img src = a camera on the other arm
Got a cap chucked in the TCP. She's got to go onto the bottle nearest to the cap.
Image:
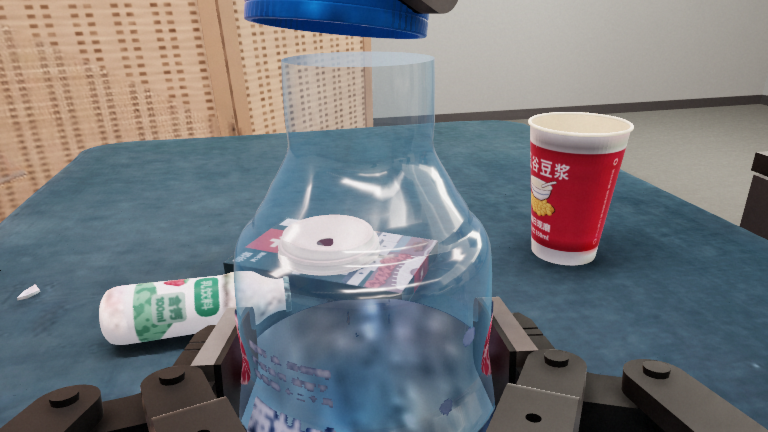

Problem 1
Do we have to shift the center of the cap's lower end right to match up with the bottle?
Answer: Yes

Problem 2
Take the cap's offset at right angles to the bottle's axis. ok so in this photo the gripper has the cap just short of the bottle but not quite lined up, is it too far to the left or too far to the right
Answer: too far to the left

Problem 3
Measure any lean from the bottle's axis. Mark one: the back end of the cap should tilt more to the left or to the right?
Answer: left

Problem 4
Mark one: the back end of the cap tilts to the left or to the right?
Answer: right

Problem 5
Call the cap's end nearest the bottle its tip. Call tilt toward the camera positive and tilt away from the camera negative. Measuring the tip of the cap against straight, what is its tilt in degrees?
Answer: +7°

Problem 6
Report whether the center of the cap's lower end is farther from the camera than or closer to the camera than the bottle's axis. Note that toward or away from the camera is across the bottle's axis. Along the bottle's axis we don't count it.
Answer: Farther

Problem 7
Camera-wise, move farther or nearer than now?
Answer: Nearer

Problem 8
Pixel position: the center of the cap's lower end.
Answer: [336, 29]

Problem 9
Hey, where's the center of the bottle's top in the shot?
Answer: [358, 57]

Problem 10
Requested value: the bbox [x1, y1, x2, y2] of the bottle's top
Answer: [281, 50, 434, 67]

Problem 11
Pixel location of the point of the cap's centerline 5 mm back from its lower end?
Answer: [338, 5]

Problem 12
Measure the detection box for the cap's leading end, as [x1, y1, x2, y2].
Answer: [244, 17, 426, 39]

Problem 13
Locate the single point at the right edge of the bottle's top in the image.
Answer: [434, 55]

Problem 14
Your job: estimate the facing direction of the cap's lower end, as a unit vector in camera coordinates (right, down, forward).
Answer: [-0.09, 0.96, 0.26]

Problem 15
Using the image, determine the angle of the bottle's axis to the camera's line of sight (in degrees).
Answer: 84 degrees

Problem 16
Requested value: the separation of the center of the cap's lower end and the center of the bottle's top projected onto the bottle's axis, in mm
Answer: 5.6 mm

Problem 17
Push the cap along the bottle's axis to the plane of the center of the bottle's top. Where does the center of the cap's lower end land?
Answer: [338, 55]
